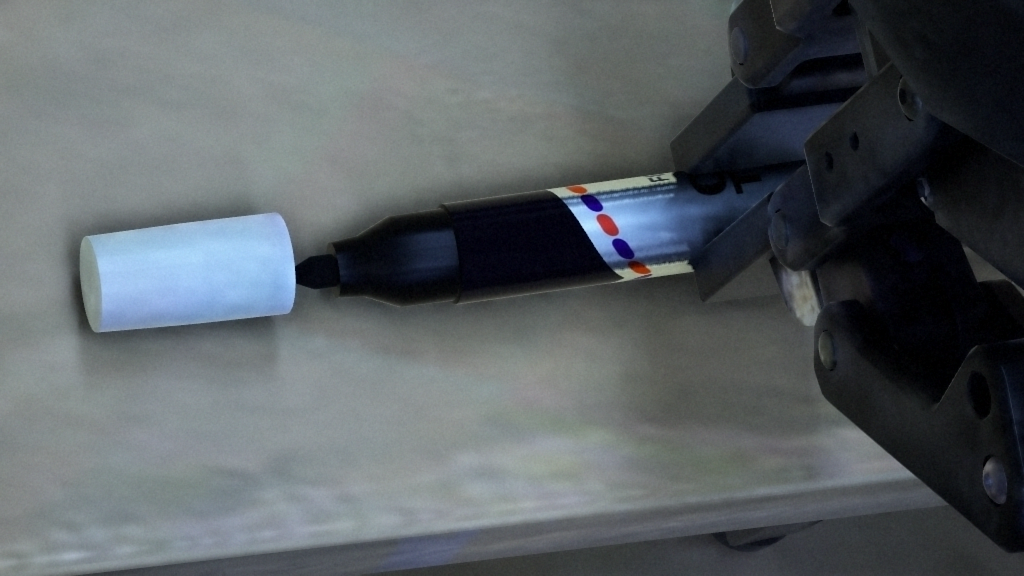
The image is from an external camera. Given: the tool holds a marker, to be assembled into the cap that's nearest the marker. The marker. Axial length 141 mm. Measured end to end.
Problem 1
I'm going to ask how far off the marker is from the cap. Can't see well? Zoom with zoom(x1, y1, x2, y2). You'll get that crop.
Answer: zoom(240, 160, 500, 420)
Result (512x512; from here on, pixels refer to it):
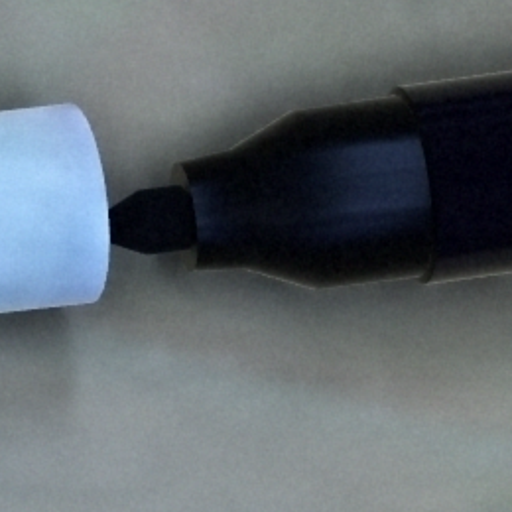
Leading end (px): (97, 228)
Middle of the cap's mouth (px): (80, 203)
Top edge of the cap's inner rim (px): (69, 105)
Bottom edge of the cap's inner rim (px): (91, 300)
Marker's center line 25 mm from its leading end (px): (430, 183)
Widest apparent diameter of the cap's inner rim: 194 px
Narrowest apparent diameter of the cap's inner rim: 51 px
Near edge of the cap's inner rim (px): (106, 200)
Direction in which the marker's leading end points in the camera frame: [-0.95, 0.13, -0.27]
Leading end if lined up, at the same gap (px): (98, 201)
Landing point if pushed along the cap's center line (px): (79, 230)

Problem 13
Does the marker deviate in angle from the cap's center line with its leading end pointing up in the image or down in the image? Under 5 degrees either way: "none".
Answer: none

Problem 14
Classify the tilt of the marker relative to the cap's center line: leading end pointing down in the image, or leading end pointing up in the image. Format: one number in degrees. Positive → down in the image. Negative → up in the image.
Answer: +1.3

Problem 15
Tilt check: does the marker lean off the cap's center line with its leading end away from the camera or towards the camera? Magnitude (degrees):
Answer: Away, 3.6 degrees

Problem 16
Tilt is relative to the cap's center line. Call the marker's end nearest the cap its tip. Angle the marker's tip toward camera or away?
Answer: toward

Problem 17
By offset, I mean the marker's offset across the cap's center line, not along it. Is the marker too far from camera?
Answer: Yes

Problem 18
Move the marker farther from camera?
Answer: No
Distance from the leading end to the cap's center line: 2.3 mm
